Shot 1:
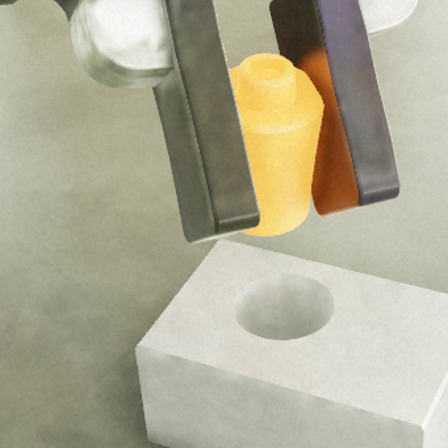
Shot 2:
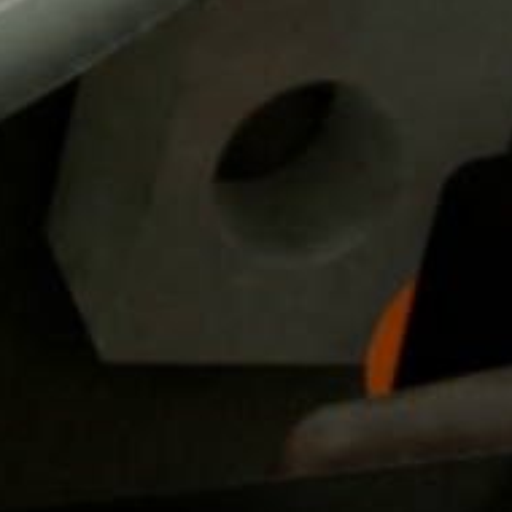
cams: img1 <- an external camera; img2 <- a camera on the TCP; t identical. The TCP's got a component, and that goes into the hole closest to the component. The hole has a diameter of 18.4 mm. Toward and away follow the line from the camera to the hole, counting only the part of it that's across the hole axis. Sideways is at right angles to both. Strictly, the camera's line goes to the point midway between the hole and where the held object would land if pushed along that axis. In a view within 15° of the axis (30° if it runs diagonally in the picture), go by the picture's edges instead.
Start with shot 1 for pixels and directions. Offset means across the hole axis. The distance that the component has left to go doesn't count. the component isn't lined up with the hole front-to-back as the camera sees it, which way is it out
forward, toward the camera
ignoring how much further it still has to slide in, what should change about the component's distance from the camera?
make it farther
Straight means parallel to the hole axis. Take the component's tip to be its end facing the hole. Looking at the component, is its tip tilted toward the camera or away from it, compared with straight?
away
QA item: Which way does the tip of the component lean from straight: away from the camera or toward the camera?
The tip leans 6° away from the camera.
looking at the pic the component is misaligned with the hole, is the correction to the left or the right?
to the right
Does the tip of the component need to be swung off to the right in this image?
Yes.
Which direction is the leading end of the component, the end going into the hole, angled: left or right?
left
